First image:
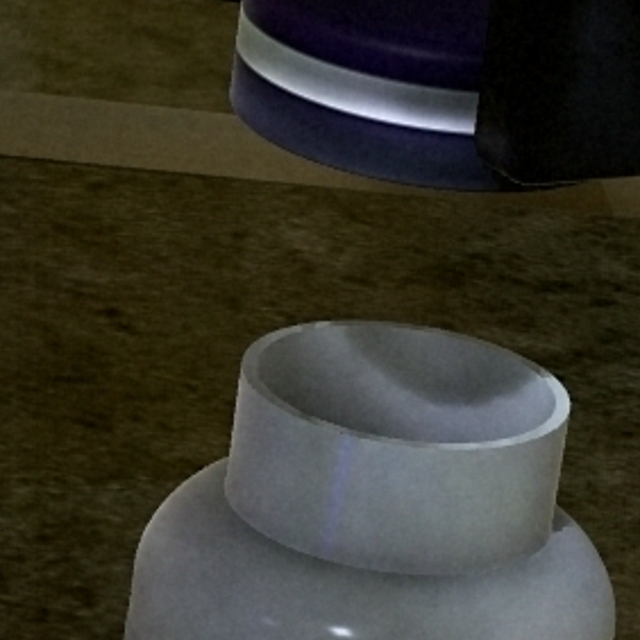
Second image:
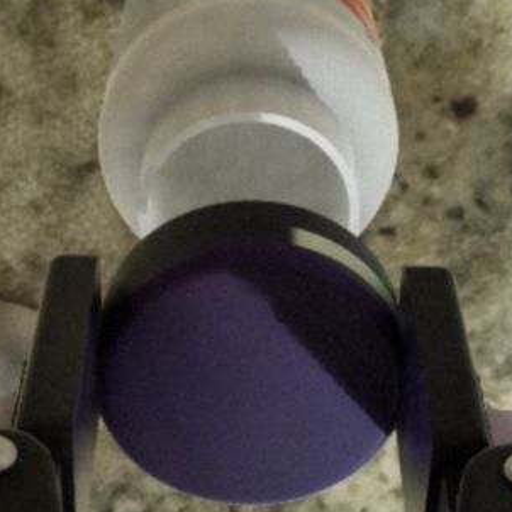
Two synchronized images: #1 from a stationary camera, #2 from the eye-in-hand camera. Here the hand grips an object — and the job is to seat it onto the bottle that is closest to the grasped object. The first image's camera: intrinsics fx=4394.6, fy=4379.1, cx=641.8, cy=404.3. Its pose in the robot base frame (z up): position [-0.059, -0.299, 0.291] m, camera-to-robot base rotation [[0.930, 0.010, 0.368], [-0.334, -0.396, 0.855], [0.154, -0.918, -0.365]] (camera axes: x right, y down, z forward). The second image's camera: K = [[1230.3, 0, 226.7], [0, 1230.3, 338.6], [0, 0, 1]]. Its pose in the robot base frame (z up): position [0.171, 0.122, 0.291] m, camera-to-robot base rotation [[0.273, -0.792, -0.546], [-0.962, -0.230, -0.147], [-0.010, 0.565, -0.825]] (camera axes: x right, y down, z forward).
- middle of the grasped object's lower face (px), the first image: (428, 124)
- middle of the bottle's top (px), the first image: (406, 382)
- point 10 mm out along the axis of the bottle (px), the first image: (420, 292)
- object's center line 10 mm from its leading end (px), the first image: (441, 29)
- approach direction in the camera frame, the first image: [-0.15, 0.92, 0.36]
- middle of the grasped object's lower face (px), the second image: (250, 329)
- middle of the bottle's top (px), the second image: (248, 214)
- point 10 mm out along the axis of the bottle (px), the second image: (248, 247)
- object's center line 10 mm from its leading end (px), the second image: (250, 373)
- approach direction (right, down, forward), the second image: [0.01, -0.57, 0.82]
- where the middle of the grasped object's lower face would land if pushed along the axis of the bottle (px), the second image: (249, 226)
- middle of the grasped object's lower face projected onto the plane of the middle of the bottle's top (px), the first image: (390, 384)

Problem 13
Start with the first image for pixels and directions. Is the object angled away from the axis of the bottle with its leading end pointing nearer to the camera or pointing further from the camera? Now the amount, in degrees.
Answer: 0°

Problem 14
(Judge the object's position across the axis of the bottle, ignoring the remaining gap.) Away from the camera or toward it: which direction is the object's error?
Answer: Toward the camera.

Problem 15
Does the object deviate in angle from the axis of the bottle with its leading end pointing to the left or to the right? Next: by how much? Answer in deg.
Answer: 0°

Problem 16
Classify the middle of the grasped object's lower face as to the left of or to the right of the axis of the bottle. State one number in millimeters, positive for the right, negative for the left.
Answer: -1.6

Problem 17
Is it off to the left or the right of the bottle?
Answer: left
